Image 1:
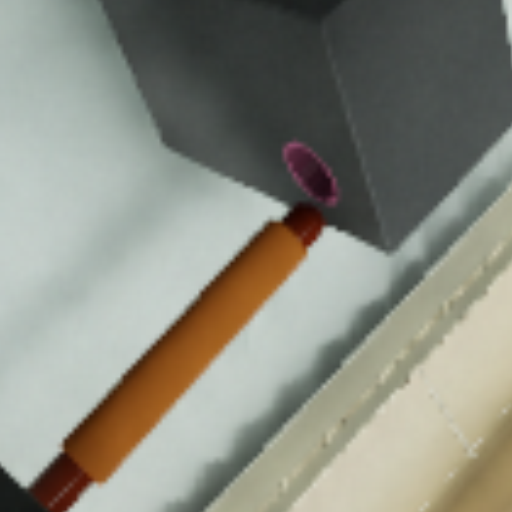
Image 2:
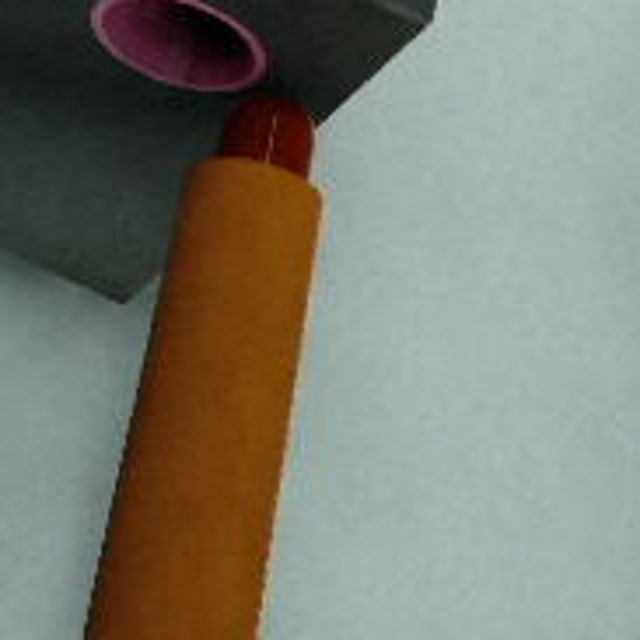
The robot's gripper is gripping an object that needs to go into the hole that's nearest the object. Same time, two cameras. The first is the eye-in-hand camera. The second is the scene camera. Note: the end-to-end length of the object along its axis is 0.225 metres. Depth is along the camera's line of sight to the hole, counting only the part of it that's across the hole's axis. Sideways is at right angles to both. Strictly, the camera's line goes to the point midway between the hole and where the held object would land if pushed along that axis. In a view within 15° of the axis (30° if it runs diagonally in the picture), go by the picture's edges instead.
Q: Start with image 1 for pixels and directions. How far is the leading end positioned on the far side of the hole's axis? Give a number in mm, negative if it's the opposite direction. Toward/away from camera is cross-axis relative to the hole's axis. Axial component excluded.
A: 7.4
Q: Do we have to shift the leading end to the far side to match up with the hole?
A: No
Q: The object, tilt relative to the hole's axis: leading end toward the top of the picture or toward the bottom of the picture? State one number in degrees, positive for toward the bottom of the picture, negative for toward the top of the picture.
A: -2
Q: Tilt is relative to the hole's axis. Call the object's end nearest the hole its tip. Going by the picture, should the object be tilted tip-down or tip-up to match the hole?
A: tip-down
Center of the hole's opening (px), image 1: (311, 173)
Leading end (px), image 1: (314, 211)
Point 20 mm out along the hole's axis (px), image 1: (233, 249)
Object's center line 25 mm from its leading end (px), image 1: (222, 310)
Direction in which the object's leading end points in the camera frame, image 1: [0.66, -0.65, 0.38]
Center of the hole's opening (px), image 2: (177, 42)
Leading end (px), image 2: (273, 107)
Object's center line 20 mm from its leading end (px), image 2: (226, 341)
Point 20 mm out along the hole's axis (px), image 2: (109, 267)
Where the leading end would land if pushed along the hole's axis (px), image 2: (275, 97)
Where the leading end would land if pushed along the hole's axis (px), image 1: (318, 207)
